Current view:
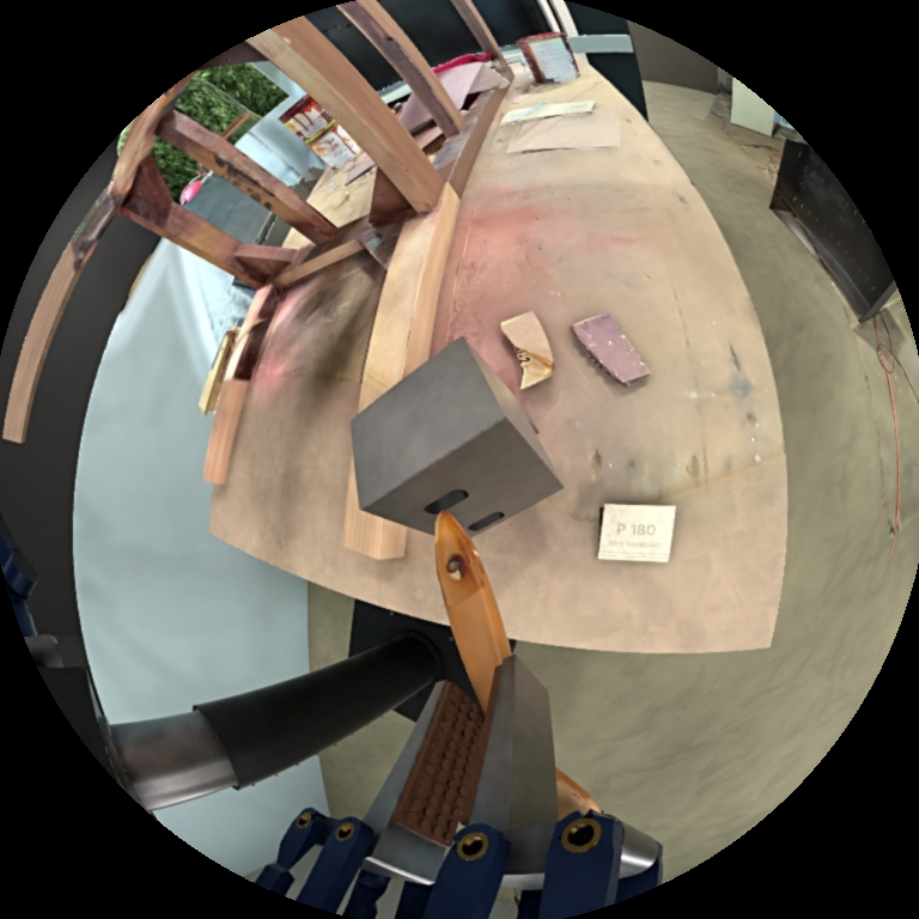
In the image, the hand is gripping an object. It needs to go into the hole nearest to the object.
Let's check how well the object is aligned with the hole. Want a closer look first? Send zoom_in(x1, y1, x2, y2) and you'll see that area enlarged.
zoom_in(360, 410, 590, 640)
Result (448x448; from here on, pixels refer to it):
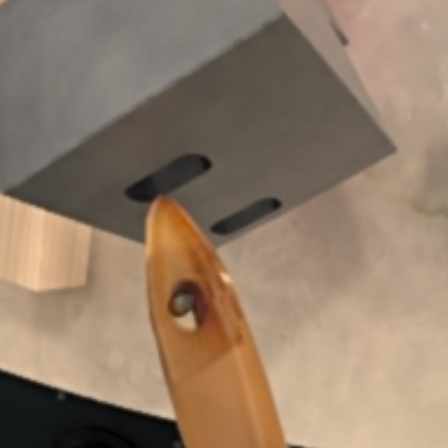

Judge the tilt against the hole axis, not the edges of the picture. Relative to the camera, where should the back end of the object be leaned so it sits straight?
Away from the camera

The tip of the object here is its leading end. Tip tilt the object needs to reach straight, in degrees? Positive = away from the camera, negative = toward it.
-13°

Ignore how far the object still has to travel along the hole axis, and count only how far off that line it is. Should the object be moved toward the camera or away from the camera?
away from the camera

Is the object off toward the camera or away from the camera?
toward the camera
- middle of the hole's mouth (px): [168, 179]
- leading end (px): [161, 198]
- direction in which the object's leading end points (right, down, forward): [-0.25, -0.63, 0.73]
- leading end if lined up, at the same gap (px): [175, 203]
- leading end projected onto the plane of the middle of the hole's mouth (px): [153, 173]
